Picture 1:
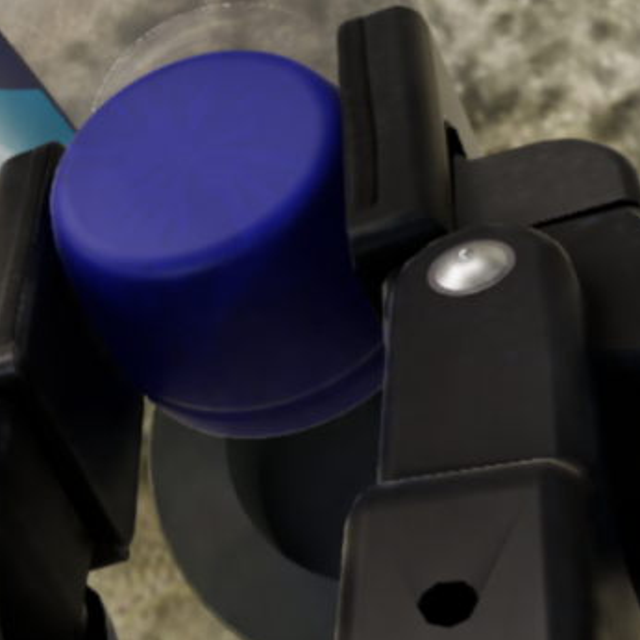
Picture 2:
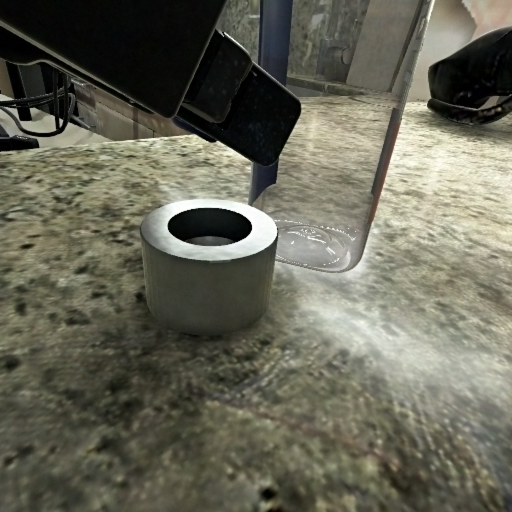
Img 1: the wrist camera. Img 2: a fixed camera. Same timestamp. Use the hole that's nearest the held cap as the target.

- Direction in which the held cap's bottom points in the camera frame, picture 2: [-0.30, 0.88, 0.36]
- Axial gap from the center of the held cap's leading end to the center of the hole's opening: 32 mm
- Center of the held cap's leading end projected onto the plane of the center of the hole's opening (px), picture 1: [358, 422]
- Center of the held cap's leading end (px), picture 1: [280, 308]
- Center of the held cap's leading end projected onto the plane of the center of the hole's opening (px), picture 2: [213, 223]
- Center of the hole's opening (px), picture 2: [210, 225]
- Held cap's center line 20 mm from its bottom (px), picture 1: [207, 165]

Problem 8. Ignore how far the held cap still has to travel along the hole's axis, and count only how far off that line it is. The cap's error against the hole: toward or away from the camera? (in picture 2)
Away
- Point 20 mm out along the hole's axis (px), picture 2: [211, 174]
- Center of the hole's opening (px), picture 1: [368, 433]
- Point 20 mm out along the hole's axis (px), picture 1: [323, 369]
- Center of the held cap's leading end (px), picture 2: [215, 136]

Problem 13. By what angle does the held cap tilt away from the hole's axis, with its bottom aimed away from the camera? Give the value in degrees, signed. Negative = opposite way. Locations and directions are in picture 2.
-7.4

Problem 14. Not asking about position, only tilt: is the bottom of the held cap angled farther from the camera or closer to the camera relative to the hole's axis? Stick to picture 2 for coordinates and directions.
Closer

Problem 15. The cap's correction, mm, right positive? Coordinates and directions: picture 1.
1 mm

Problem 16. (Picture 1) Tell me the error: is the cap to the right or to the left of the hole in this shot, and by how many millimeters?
To the left, 1 millimeter
